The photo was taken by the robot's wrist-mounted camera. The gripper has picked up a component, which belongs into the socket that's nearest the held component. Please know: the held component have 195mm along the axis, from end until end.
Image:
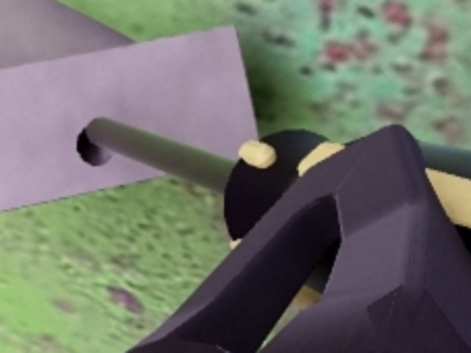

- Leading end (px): (85, 126)
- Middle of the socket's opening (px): (95, 145)
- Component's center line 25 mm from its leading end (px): (124, 140)
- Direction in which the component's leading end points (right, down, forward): [-0.24, -0.21, 0.95]
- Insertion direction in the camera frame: [-0.33, 0.03, 0.94]
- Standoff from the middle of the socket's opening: 6 mm
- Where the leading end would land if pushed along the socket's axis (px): (75, 129)

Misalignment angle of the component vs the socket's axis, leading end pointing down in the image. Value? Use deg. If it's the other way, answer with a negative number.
-11

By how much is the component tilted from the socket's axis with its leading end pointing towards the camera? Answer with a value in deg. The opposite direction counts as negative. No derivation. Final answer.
-9

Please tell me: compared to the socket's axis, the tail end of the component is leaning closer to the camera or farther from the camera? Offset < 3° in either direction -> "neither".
Closer

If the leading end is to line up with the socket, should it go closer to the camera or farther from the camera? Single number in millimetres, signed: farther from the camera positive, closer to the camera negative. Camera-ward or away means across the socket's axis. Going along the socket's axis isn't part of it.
3

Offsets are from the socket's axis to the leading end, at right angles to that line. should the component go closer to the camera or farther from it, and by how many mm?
farther from the camera, 3 mm

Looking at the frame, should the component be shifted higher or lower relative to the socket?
Lower

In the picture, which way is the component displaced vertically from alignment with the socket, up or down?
Up
